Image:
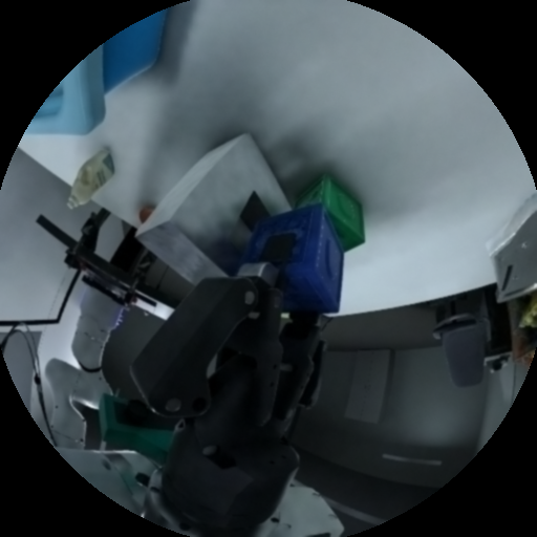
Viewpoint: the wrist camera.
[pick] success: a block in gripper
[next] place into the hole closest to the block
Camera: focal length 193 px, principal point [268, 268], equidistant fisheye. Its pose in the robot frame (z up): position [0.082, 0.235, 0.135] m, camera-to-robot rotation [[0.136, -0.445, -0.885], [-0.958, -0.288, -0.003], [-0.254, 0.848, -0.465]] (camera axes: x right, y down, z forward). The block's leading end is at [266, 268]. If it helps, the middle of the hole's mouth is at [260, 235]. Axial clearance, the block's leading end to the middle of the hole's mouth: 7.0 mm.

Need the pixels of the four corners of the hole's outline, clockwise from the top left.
[254, 189], [281, 233], [266, 281], [228, 238]

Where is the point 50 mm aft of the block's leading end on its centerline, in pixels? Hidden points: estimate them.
[328, 261]

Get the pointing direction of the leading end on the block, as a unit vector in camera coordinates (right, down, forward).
[-0.81, 0.09, 0.58]

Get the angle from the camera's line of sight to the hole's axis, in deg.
57°

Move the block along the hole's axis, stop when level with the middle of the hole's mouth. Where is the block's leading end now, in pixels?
[258, 268]

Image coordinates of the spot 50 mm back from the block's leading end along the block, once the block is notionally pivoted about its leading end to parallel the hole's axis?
[330, 266]

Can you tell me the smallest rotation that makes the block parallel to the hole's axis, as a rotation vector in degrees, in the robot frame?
[0, 0, -6]

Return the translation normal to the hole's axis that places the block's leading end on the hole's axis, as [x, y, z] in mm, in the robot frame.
[9.5, 6.9, -24.8]

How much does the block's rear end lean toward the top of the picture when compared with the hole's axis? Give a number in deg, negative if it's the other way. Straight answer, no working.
4

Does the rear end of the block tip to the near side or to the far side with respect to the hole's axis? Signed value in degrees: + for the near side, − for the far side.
4

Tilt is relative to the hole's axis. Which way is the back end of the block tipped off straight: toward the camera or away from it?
The back end is tipped toward the camera.

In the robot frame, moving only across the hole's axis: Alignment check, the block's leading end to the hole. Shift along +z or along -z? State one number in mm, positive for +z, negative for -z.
-24.8

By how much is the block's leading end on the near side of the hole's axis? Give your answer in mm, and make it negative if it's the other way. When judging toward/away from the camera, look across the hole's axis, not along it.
6.6

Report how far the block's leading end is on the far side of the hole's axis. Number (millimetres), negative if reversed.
-6.6

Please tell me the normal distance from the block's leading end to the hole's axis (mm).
27.5 mm
